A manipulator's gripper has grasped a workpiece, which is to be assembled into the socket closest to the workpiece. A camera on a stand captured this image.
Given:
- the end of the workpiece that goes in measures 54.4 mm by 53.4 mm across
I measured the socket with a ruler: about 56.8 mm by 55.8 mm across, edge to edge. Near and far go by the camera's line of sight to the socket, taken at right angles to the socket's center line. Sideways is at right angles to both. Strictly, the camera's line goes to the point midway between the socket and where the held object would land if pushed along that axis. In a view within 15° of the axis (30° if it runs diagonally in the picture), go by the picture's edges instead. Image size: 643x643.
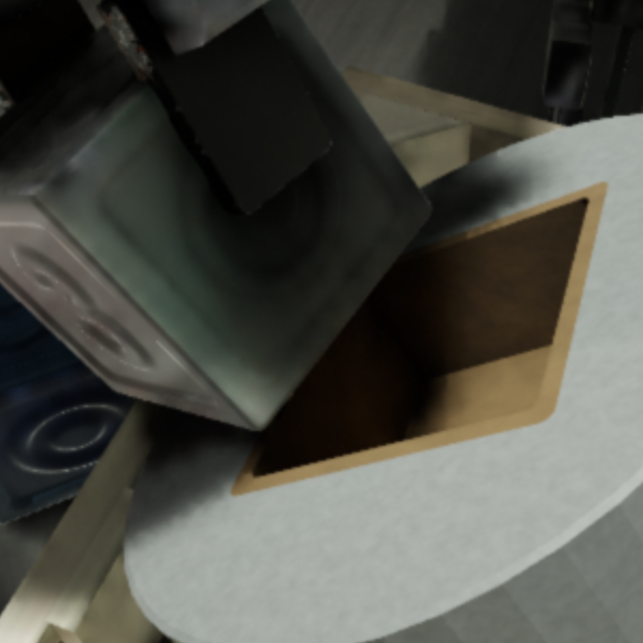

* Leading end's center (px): [271, 306]
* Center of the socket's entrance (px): [426, 331]
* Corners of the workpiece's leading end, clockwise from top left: [276, 210], [438, 210], [264, 437], [116, 394]
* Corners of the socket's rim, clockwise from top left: [352, 279], [590, 195], [535, 408], [248, 479]
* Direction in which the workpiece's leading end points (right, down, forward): [0.50, 0.67, 0.55]
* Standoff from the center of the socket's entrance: 10.6 mm
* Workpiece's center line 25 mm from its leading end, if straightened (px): [192, 205]
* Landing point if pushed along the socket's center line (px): [302, 345]
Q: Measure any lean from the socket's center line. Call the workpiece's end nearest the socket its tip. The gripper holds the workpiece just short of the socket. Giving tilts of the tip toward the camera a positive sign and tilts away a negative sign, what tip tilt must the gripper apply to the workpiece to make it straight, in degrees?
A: +5.8°
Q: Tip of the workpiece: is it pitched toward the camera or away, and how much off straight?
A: Away, 5.8°
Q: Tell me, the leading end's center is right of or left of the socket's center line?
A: Left
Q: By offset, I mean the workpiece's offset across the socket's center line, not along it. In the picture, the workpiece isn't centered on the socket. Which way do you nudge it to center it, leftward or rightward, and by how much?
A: Rightward, 20.2 mm
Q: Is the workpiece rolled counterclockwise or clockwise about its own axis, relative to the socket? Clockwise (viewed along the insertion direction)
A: Clockwise
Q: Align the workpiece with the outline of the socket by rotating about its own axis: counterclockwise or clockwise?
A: Counterclockwise
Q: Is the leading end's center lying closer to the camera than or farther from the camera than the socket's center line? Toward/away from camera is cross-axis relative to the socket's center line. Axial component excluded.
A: Farther
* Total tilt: 6.2 deg
